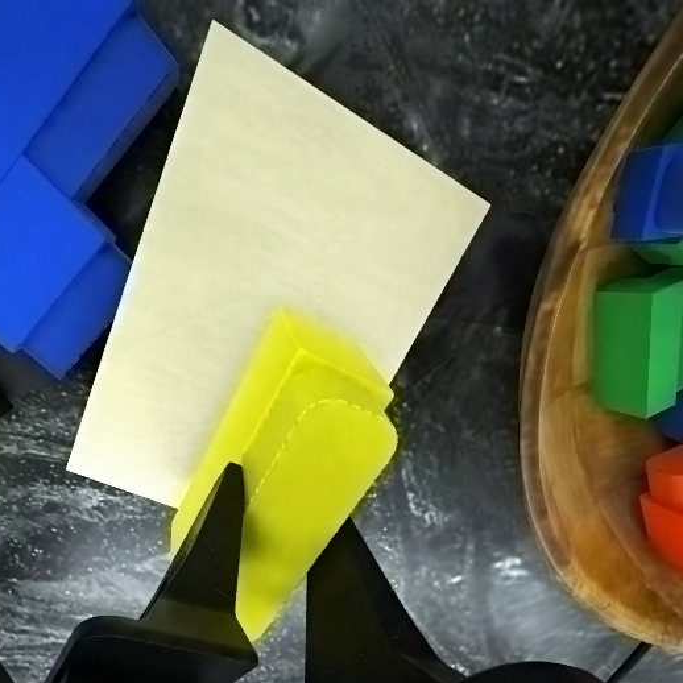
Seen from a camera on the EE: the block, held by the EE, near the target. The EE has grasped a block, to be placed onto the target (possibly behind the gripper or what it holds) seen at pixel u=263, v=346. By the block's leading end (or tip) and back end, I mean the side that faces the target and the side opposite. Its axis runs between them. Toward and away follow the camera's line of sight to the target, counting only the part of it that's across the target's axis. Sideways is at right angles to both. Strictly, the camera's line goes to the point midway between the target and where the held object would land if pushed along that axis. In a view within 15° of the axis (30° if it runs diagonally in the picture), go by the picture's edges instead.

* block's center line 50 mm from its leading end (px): [273, 527]

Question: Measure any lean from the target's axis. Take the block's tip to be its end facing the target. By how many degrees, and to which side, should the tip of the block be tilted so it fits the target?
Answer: 4° to the left

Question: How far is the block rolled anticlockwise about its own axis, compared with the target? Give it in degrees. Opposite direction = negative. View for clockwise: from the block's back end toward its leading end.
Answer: -1

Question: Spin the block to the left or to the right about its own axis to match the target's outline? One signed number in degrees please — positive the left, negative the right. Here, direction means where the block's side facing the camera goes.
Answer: +1

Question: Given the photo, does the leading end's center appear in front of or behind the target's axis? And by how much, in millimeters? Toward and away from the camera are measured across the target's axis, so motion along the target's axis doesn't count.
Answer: behind, 25.9 mm

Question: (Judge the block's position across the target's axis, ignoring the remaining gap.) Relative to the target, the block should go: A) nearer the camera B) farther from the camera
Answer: A
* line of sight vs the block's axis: 30°
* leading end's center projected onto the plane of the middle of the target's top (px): [250, 421]

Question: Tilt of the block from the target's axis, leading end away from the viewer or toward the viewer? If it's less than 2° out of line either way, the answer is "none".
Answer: toward
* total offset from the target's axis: 31.0 mm
